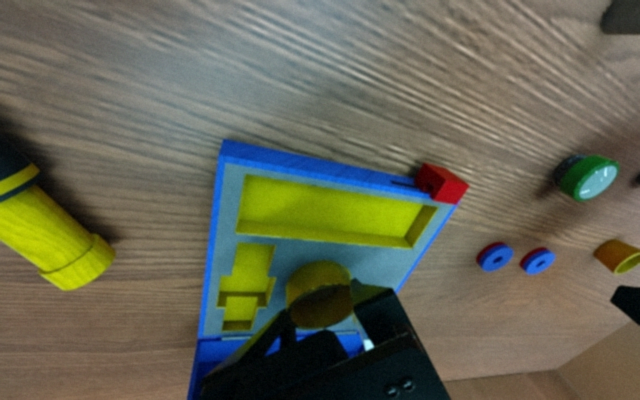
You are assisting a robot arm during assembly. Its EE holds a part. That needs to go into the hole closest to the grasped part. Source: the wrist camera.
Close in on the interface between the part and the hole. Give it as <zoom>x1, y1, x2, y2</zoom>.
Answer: <zoom>250, 220, 370, 340</zoom>
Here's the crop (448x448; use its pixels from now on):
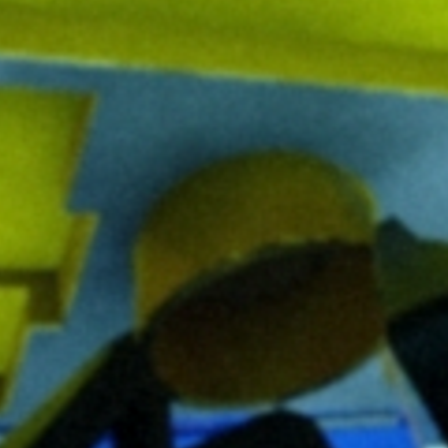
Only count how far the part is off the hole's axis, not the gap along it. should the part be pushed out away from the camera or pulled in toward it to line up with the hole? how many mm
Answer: pushed out away from the camera, 12.6 mm
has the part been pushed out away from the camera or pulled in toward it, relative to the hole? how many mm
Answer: pulled in toward the camera, 12.6 mm
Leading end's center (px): (249, 225)
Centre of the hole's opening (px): (258, 247)
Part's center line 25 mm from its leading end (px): (275, 326)
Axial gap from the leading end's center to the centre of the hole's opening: 3.1 mm
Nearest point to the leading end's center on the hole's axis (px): (261, 258)
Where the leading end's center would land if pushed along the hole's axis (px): (246, 214)
